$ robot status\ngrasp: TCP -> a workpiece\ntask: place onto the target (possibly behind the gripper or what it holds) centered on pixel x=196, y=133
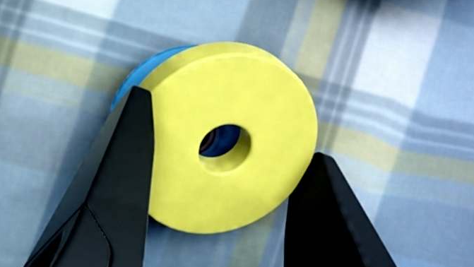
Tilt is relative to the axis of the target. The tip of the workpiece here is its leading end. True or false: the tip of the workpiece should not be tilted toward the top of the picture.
True
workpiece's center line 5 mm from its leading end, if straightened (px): (218, 135)
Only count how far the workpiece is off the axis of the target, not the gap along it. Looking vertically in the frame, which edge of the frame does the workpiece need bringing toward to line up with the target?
The bottom edge
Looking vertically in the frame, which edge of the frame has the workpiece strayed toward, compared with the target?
The top edge
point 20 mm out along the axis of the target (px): (208, 140)
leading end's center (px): (214, 133)
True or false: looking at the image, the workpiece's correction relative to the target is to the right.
False
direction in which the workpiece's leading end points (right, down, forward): [-0.31, -0.41, 0.86]
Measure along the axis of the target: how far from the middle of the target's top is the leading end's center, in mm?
Unclear when looking along the axis: roughly 8 to 25 mm. A side view would settle it.
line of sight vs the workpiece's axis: 33°
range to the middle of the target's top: 15.7 cm
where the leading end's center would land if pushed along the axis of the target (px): (205, 129)
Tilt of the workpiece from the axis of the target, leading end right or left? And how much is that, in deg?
9° left
